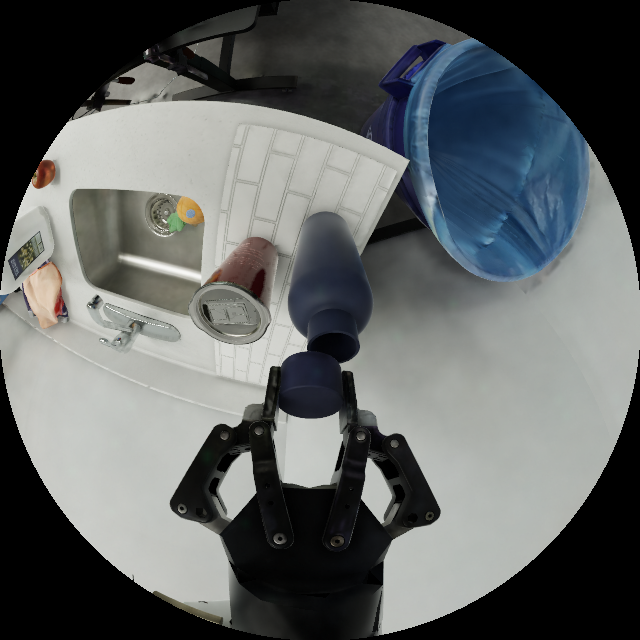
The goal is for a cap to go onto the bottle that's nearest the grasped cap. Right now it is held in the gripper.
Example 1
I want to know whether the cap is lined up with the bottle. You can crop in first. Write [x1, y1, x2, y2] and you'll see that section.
[250, 280, 420, 450]
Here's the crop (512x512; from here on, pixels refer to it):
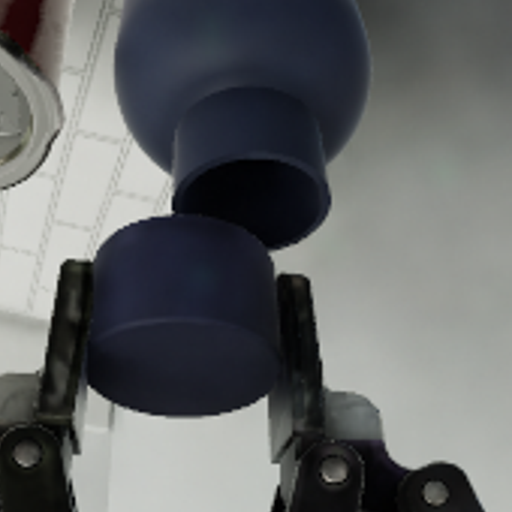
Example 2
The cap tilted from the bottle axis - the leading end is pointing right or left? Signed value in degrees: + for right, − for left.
0
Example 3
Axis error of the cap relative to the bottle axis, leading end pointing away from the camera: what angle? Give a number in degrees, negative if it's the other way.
4
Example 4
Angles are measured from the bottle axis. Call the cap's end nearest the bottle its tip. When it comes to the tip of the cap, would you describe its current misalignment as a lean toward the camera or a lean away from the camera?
Away
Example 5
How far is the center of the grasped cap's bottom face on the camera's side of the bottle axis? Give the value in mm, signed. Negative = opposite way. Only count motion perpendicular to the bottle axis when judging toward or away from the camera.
-11.8
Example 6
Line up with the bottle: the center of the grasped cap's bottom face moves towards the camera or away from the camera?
towards
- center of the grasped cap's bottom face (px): (183, 273)
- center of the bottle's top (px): (251, 207)
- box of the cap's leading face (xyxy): [92, 211, 274, 324]
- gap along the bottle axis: 9.8 mm
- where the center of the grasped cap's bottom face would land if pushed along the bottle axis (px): (184, 240)
